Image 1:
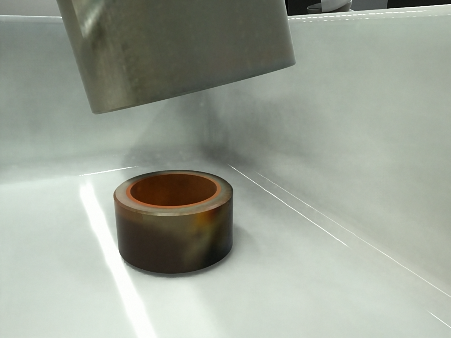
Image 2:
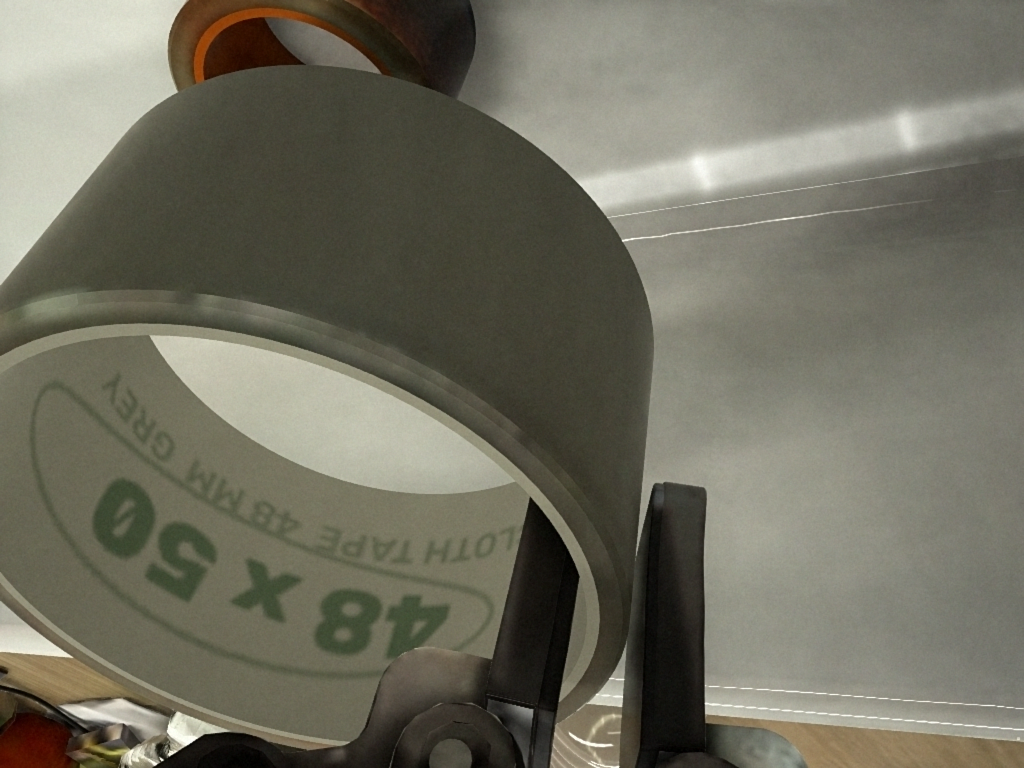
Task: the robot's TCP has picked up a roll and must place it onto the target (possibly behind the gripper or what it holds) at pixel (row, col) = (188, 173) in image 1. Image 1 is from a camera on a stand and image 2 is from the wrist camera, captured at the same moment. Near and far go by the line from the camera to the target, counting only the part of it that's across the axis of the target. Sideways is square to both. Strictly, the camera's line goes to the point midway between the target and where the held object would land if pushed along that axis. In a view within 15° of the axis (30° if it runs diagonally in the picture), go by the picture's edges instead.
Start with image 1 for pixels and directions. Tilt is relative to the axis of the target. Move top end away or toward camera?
toward
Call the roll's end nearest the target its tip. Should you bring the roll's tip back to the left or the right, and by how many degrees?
The left, 13°
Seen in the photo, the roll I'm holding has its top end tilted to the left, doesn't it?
Yes
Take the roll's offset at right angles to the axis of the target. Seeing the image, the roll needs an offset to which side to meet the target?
The left
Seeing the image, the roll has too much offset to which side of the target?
The right
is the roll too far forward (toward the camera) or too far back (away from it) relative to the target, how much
too far back, 21.7 mm
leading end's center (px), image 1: (196, 88)
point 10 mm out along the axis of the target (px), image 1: (172, 164)
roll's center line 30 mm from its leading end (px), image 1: (177, 15)
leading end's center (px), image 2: (370, 326)
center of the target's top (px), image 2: (302, 102)
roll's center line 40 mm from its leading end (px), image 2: (291, 528)
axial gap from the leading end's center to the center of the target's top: 36.7 mm
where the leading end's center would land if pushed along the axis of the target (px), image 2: (435, 157)
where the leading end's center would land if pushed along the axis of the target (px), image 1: (197, 170)
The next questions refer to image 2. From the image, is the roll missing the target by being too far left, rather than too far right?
No
